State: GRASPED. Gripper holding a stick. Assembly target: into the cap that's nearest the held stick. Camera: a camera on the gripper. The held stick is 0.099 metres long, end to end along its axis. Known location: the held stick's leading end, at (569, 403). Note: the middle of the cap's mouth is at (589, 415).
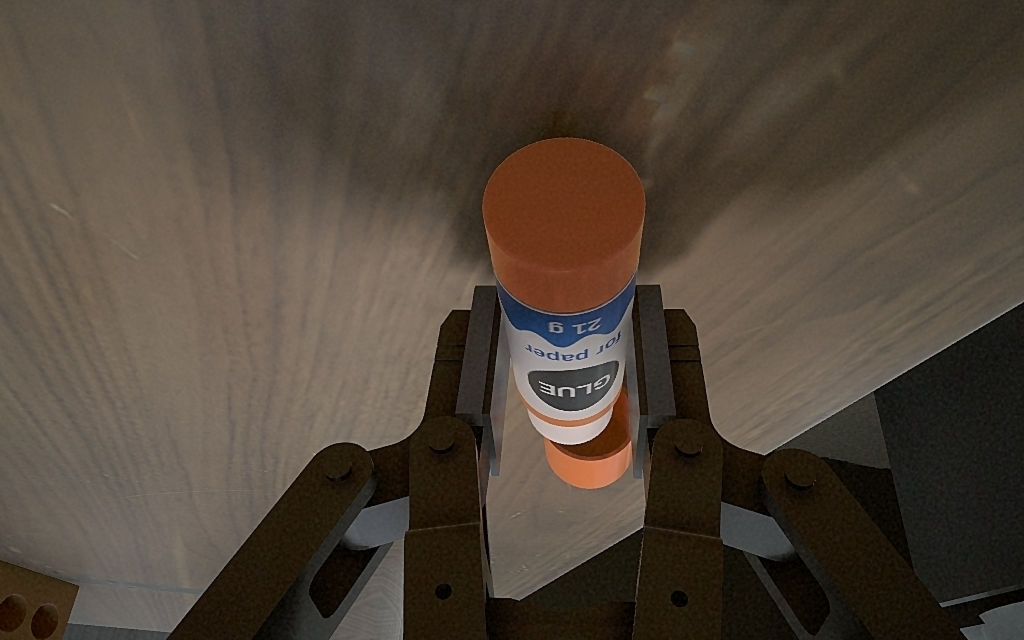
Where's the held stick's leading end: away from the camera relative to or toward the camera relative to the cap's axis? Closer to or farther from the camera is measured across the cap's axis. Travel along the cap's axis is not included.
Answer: Away
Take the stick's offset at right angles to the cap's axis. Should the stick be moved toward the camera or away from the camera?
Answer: toward the camera
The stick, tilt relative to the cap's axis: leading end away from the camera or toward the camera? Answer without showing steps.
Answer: Away
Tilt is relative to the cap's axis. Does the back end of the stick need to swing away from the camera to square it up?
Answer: Yes
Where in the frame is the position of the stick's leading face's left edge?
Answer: (527, 402)
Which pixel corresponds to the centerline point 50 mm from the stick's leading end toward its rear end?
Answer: (567, 326)
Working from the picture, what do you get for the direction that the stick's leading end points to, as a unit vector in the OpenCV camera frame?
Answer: [0.08, 0.45, 0.89]
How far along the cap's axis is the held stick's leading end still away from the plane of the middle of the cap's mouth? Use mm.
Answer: 4.2 mm
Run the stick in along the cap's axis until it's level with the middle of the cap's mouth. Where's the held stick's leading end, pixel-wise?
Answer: (570, 409)
